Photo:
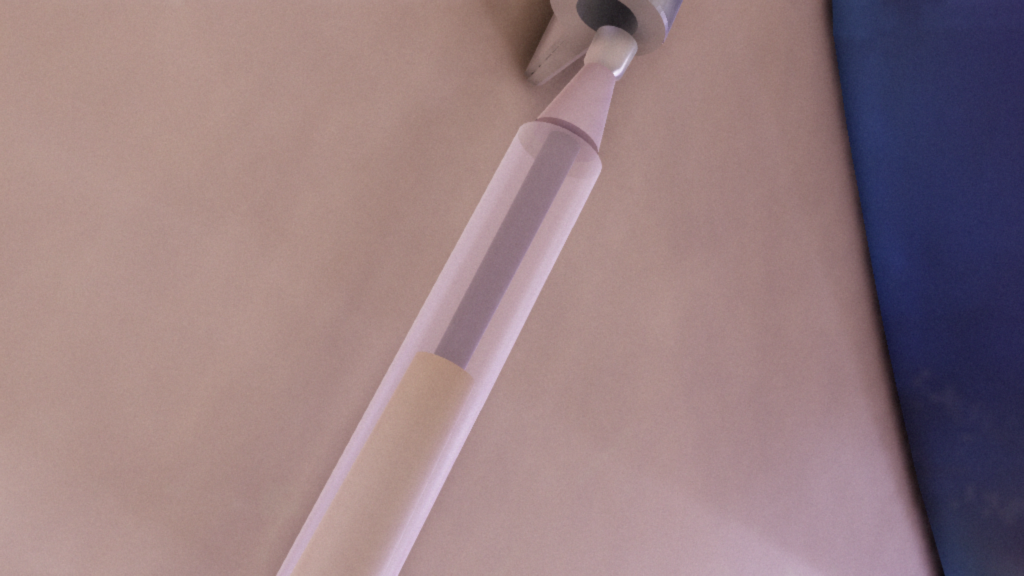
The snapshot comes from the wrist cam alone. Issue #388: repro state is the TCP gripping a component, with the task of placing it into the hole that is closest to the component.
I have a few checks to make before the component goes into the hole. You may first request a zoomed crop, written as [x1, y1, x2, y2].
[440, 0, 740, 300]
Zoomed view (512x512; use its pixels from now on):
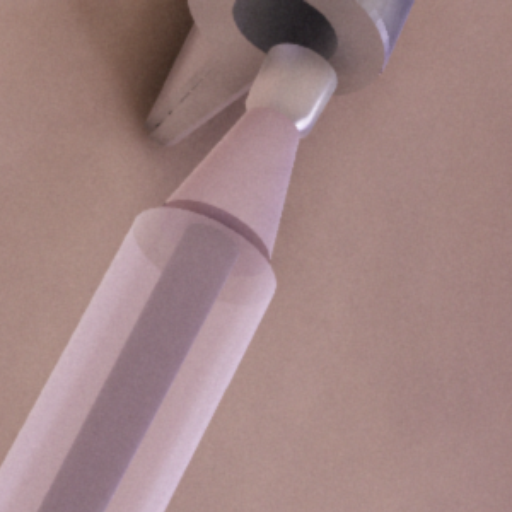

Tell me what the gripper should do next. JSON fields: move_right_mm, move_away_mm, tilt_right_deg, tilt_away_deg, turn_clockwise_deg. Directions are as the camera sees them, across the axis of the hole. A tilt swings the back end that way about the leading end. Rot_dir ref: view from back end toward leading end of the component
{"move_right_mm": -2.2, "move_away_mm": -2.1, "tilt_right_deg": 2, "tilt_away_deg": 1, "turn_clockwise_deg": 0}
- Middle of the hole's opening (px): x=284, y=28
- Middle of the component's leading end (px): x=301, y=70
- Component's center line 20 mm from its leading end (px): x=178, y=306
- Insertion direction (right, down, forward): [0.39, -0.86, 0.33]
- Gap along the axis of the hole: 0.0011 m
